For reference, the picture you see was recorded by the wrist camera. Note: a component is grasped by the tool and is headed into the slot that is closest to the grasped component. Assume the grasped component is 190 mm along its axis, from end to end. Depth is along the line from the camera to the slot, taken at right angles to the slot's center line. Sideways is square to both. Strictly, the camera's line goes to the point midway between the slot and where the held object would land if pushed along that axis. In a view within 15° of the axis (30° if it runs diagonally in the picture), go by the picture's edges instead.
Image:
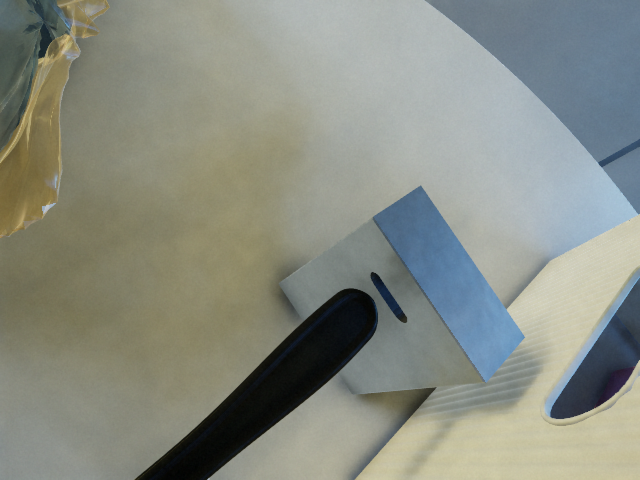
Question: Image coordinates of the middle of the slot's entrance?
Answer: [388, 297]
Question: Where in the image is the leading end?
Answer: [370, 299]
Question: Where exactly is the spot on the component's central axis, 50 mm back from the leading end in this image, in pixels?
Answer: [265, 396]
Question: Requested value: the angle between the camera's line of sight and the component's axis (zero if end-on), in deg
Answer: 58 deg
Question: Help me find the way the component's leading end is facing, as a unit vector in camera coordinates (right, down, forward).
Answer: [0.68, -0.51, 0.52]
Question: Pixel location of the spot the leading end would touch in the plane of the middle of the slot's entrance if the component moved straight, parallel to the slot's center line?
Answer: [383, 288]
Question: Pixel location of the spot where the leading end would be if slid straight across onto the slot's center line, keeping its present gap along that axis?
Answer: [375, 308]
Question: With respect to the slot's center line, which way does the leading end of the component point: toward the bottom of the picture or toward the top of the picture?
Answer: up
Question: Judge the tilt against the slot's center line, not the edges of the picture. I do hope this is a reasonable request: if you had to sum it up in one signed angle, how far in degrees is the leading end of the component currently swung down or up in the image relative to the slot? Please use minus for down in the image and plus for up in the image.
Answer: +3°
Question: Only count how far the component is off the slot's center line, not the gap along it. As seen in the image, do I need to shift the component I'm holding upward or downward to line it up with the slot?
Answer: downward
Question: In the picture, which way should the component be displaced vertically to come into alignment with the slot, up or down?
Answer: Down
